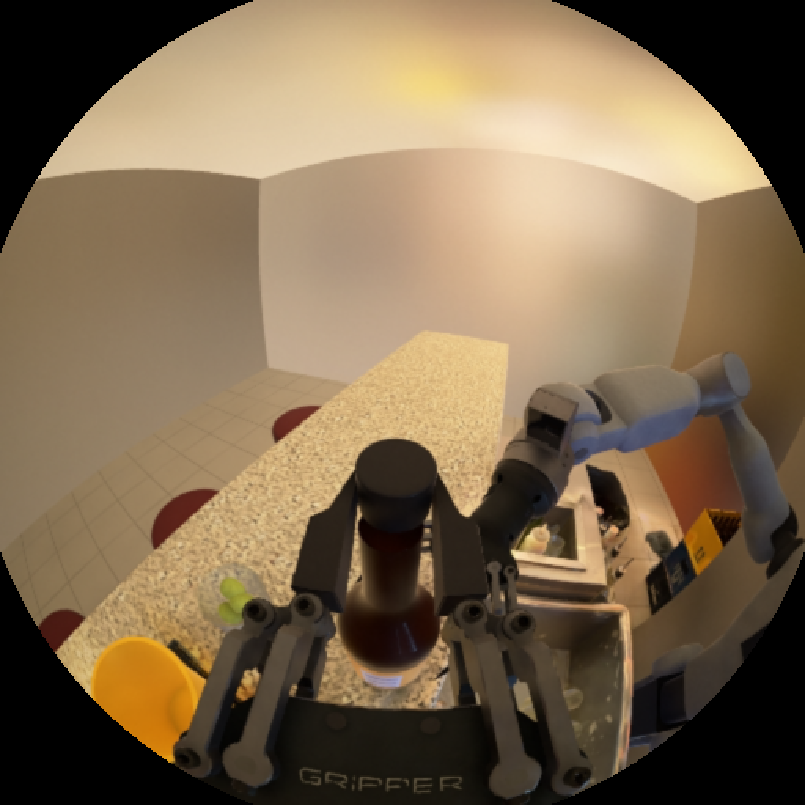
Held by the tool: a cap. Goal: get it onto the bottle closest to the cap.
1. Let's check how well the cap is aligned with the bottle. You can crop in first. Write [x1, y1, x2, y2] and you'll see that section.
[280, 420, 450, 590]
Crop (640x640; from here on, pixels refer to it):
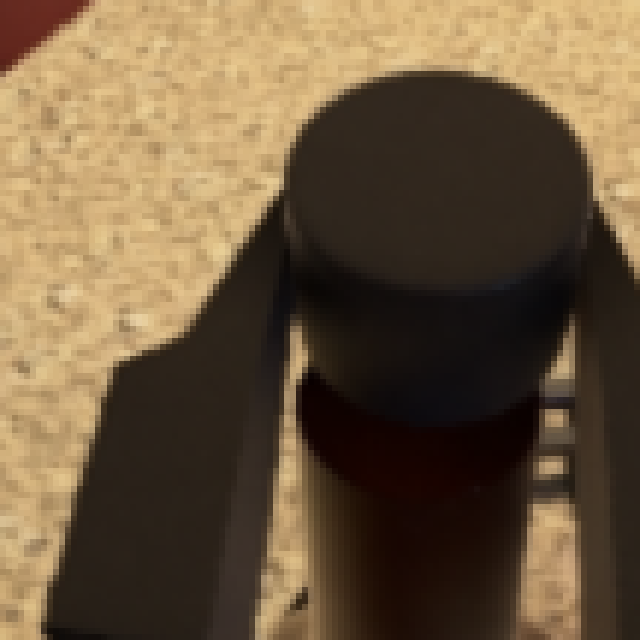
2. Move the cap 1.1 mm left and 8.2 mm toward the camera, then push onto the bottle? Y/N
No. Swing the cap's rear end 6.7 degrees away from the camera, pivoting on its lower end. Then make that move, and guide it straight on.
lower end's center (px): x=433, y=310
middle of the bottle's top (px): x=420, y=394
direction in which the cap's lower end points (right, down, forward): [-0.04, 0.83, 0.56]
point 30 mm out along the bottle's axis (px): x=426, y=196
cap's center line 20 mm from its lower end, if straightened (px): x=438, y=177
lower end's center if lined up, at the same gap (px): x=421, y=364
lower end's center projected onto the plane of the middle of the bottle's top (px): x=432, y=341
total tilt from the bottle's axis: 6.7 degrees
